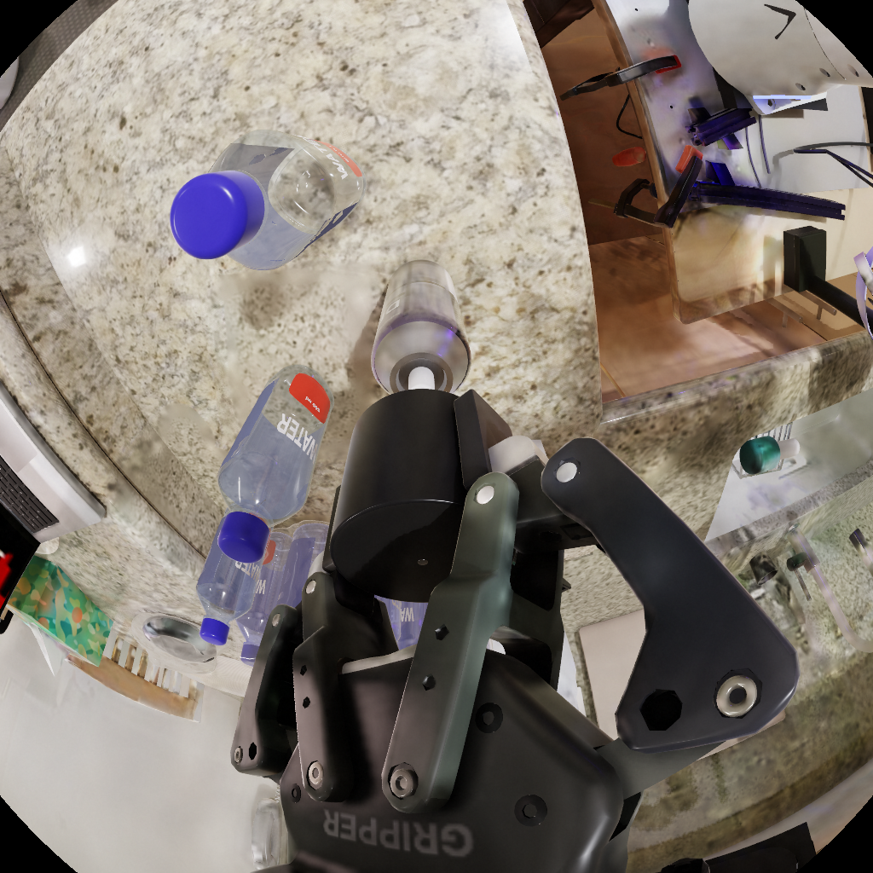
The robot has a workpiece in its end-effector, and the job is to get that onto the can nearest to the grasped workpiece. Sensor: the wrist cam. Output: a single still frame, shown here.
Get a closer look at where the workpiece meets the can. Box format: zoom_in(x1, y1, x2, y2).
zoom_in(270, 330, 530, 590)
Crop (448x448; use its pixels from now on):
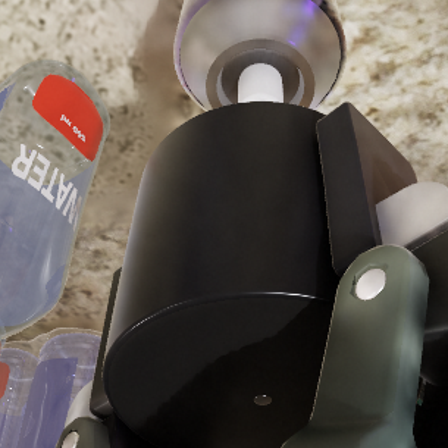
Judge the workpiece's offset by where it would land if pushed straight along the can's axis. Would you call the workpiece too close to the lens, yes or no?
Yes
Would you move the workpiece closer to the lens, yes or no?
No
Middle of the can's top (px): (260, 115)
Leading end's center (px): (262, 206)
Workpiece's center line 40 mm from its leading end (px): (262, 363)
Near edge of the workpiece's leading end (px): (261, 100)
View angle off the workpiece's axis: 41 deg
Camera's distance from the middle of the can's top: 17.2 cm
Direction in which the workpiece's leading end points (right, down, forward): [-0.03, -0.63, 0.78]
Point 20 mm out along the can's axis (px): (261, 162)
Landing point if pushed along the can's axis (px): (261, 107)
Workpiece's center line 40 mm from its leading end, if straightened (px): (265, 363)
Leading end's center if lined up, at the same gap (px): (261, 215)
